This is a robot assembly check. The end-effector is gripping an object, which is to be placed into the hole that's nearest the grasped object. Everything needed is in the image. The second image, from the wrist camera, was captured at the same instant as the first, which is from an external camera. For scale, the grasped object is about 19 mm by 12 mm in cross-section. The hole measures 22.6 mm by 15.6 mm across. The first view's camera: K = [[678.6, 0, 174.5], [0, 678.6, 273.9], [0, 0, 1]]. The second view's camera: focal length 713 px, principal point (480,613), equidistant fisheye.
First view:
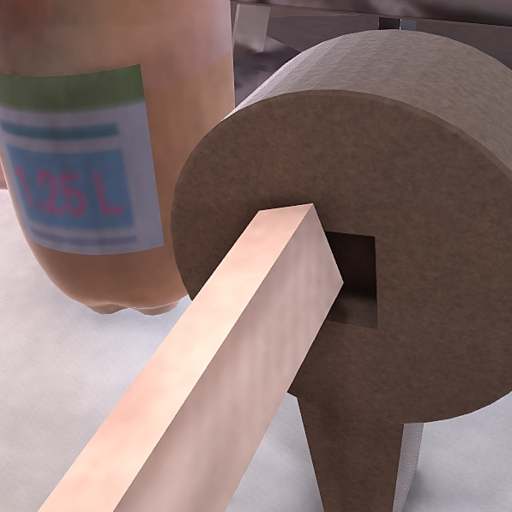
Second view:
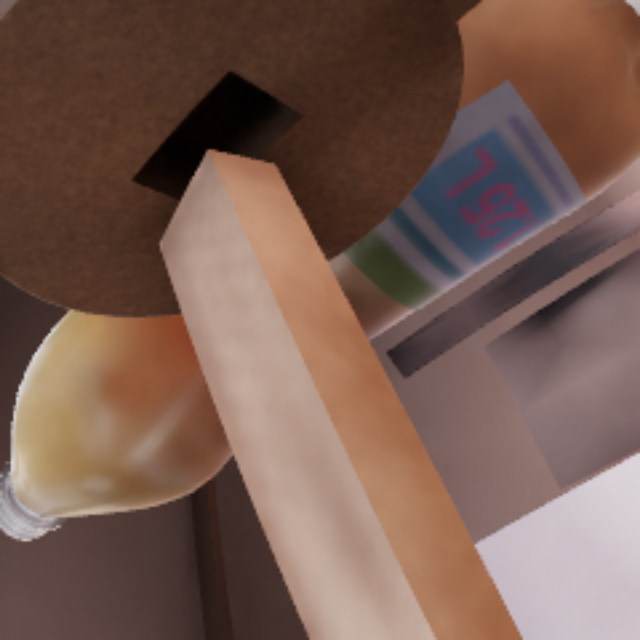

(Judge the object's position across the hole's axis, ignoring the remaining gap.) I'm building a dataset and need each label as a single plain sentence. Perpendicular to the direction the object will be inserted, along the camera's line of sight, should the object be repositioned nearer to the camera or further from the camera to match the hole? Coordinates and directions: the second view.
It should be repositioned nearer to the camera.
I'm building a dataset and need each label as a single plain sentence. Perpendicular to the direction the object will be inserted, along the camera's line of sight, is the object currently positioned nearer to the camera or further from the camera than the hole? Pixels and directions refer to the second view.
It is positioned further from the camera.
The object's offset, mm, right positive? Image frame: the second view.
-3 mm
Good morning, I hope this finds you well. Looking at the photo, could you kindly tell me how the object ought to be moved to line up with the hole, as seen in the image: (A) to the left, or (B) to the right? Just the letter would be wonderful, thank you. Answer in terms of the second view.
B
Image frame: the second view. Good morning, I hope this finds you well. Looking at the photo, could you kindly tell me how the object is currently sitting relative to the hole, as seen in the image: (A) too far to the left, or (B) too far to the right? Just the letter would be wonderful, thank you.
A
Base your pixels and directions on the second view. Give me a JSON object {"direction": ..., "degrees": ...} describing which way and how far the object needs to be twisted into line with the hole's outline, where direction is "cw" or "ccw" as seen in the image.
{"direction": "cw", "degrees": 14}
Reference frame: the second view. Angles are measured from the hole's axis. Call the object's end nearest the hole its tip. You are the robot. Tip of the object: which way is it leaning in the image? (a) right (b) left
b
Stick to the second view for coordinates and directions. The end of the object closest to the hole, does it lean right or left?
It leans left.
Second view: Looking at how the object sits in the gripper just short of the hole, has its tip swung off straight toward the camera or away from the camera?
Its tip has swung 2° away from the camera.
